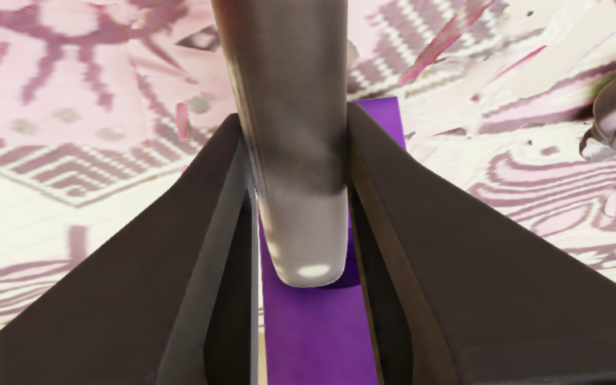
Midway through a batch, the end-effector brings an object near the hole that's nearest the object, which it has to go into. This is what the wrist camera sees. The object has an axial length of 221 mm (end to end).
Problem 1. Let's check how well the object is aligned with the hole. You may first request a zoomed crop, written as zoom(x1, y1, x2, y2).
zoom(220, 150, 430, 360)
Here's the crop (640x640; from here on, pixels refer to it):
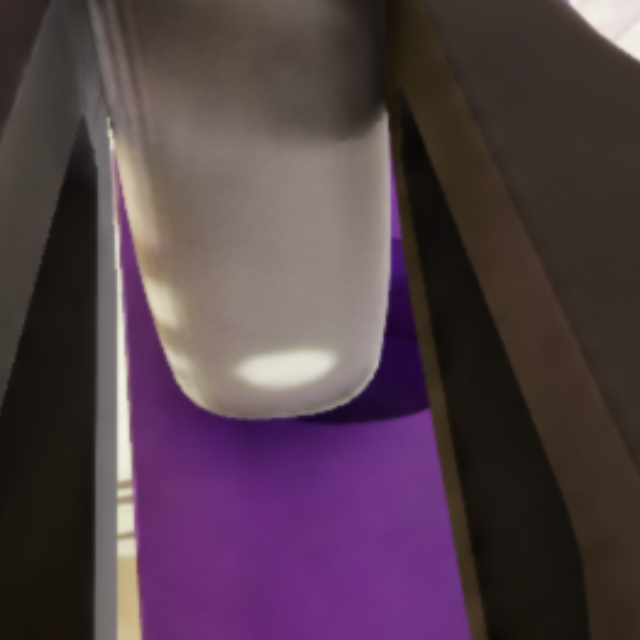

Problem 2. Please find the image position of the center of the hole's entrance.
(353, 328)

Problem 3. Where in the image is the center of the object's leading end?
(275, 338)

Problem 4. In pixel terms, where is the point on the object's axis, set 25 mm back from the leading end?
(261, 221)

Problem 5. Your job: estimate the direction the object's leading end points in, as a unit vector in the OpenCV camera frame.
[0.04, 0.45, 0.89]

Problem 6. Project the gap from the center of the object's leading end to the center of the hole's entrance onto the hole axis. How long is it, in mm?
3.2 mm

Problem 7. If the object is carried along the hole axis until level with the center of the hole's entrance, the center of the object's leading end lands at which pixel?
(276, 350)

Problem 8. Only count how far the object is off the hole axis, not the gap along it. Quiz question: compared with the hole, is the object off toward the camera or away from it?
Toward it

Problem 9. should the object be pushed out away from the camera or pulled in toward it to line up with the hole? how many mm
pushed out away from the camera, 1.5 mm

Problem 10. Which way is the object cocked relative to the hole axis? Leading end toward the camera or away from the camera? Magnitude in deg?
1 degree toward

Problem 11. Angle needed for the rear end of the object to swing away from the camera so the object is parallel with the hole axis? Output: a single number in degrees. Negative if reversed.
-1

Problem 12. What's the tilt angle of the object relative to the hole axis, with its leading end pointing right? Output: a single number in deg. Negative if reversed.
0

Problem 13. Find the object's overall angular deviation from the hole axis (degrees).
1
